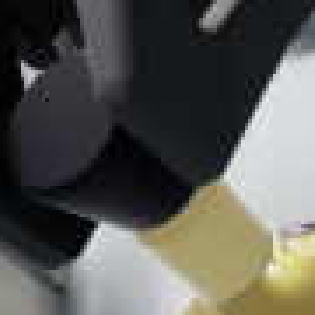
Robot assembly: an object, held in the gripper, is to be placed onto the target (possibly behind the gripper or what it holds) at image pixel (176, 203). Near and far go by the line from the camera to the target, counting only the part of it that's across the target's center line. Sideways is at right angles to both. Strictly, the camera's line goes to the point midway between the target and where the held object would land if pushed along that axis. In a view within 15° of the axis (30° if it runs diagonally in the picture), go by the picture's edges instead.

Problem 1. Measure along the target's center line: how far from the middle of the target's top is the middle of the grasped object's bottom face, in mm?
6.7 mm
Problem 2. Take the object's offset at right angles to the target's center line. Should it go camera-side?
No.
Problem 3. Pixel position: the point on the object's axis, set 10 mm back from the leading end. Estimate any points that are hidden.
(90, 132)
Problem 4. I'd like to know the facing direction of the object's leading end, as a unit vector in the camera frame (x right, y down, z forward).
[0.43, 0.42, 0.80]
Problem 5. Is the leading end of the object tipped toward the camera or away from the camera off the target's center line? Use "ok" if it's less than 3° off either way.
away
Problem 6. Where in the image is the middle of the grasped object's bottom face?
(152, 162)
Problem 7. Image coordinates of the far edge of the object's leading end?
(113, 130)
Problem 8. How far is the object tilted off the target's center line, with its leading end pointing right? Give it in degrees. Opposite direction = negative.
+13
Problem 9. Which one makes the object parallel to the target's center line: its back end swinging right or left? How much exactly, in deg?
right, 13°
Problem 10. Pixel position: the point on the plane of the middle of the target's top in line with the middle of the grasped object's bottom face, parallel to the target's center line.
(188, 199)
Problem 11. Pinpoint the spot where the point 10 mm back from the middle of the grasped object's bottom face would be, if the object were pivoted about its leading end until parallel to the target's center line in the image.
(92, 100)
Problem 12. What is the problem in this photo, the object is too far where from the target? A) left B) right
B
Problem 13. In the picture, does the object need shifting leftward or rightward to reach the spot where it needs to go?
It needs shifting leftward.
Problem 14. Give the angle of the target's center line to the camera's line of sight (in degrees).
57°
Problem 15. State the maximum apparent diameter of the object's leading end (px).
145 px
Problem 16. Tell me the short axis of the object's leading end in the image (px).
105 px
